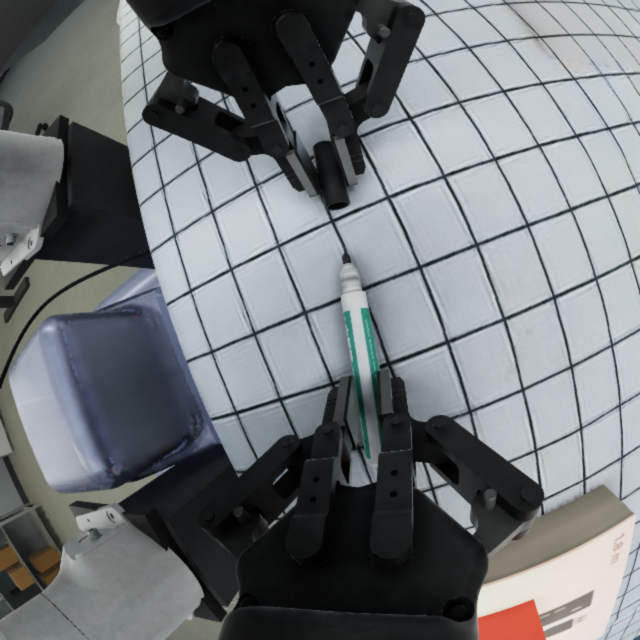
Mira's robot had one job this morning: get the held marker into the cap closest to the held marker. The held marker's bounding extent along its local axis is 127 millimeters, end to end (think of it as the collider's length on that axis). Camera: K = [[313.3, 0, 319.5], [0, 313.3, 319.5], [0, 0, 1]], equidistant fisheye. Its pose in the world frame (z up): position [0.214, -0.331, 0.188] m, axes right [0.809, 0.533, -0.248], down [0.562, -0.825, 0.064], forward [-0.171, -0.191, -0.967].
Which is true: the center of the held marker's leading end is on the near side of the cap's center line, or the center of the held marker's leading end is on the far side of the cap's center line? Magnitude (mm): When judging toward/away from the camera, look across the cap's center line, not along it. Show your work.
Leading end at (345, 252), cap at (337, 205)
Gap along the axis ≈ 28.0 mm
Pushed straight in, it lands at (335, 209)
Its miss has a component of 2.6 px to the far side
Scale that way ≈ 0.52 px/mm
Offset = 2.6 / 0.52 = 5.0 mm
So: Far side, 5.0 mm

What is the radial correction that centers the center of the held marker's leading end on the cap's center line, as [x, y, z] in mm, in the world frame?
[1.9, 1.9, 4.6]

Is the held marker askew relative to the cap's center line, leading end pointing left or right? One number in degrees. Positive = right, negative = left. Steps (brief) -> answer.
Leading end at (345, 252)
50 mm back along its center line: (360, 334)
If it were straight, that would be at (362, 334)
The difference has a component of 2.0 px left
At about 1.71 px/mm, that's 2.0 / 1.71 = 1.2 mm
Its back end leans asin(1.2 / 50) = 1° that way, so its leading end points right
So: 1

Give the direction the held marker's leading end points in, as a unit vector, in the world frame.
[-0.70, 0.70, -0.15]

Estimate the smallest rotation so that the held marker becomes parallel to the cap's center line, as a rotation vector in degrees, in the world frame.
[6, 6, 0]

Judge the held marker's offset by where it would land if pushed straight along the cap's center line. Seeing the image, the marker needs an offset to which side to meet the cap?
The right

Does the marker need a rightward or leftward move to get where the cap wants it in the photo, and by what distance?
Rightward, 2.0 mm

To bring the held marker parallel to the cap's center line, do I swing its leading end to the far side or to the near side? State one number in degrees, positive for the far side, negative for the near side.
-8

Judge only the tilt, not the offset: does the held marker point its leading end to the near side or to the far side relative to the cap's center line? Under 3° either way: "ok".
Far side

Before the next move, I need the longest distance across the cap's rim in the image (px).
20 px

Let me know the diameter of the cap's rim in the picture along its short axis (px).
6 px

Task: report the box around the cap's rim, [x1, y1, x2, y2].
[328, 202, 347, 209]

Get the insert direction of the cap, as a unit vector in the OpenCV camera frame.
[-0.20, -0.98, -0.01]

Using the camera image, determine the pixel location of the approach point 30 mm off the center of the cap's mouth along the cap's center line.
(348, 253)

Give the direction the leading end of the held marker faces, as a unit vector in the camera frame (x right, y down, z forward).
[-0.16, -0.98, 0.13]
